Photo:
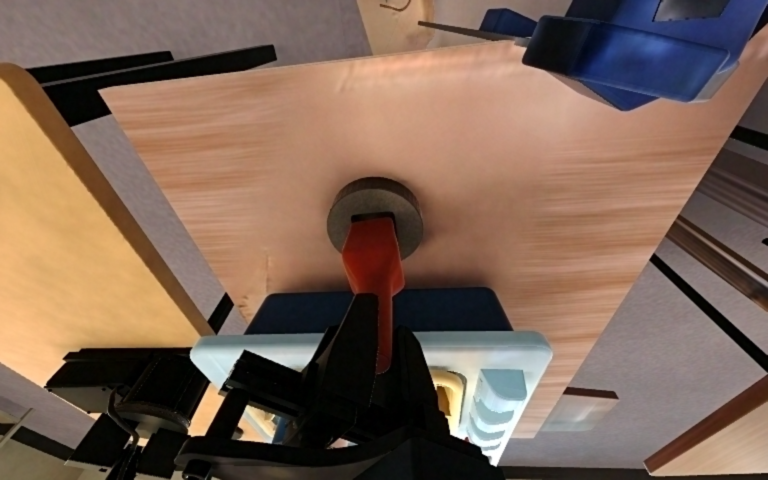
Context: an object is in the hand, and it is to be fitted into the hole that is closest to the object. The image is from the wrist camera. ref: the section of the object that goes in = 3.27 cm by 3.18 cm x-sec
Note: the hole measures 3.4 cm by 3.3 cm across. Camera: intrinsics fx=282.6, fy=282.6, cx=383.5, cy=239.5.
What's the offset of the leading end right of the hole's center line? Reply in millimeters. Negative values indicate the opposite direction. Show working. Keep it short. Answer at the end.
Leading end at x=373, y=238, hole at x=374, y=231
Gap along the axis ≈ 8.6 mm
Pushed straight in, it lands at x=374, y=231
Its miss has a component of 0.1 px left
Scale that way ≈ 1.32 px/mm
Offset = 0.1 / 1.32 = 0.1 mm
Answer: -0.1
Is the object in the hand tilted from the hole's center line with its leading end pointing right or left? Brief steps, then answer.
Leading end at x=373, y=238
50 mm back along its center line: x=374, y=280
If it were straight, that would be at x=368, y=290
The difference has a component of 4.4 px right
At about 1.7 px/mm, that's 4.4 / 1.7 = 2.6 mm
Its tail end leans asin(2.6 / 50) = 3° that way, so its leading end points left
Answer: left
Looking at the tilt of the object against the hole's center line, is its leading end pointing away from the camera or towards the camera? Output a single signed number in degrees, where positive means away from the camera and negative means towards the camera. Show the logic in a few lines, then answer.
If it were straight, the object would be seen about 38° from end-on
It's seen about 29° from end-on
Its tail end leans 38 - 29 = 9° towards the camera, so its leading end points away from the camera
Answer: 9
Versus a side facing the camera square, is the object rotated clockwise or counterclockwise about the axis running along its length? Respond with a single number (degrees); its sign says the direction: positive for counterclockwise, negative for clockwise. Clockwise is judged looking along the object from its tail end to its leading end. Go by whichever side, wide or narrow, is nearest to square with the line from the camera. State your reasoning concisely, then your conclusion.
Across its leading end, its midline runs from x=352, y=242 to x=395, y=235
Square to the camera, that would run from x=352, y=238 to x=395, y=238
So it's rolled about 10° counterclockwise
Answer: 10
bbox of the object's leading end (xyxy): [348, 215, 398, 260]
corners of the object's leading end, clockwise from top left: x=348, y=222, x=392, y=215, x=398, y=254, x=357, y=260
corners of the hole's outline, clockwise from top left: x=349, y=214, x=394, y=210, x=398, y=247, x=357, y=250
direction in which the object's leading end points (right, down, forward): [-0.03, -0.48, 0.87]
